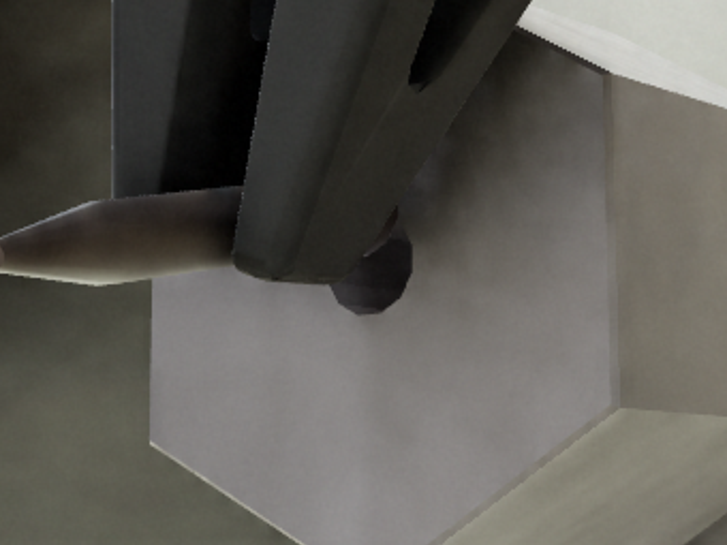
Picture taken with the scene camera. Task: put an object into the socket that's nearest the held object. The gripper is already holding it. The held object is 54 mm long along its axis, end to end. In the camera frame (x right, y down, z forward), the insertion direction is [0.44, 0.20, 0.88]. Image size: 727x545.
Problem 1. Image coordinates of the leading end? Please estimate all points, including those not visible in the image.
(361, 209)
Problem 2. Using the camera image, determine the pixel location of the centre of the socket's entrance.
(369, 263)
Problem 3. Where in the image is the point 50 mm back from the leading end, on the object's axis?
(28, 250)
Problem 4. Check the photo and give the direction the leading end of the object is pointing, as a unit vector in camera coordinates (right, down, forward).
[0.22, 0.06, 0.97]
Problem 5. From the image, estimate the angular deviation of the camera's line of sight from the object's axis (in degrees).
22 degrees
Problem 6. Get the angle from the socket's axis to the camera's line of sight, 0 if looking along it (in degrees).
36 degrees
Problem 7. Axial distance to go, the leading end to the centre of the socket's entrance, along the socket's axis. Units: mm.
3.3 mm
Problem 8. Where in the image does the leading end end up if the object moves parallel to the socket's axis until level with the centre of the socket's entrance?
(386, 214)
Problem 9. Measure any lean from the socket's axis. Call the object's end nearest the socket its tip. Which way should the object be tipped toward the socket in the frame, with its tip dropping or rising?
dropping
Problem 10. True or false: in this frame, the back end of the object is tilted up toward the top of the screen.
False
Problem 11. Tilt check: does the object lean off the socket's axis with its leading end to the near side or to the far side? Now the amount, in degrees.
Far side, 15 degrees
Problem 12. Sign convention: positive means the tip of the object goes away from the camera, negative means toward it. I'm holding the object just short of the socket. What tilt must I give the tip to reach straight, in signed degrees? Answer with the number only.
-15
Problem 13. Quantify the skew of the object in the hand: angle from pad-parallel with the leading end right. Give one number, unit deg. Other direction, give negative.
+1
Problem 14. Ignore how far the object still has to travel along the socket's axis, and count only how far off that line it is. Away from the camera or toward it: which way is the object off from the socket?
toward
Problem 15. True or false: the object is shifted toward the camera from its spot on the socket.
True
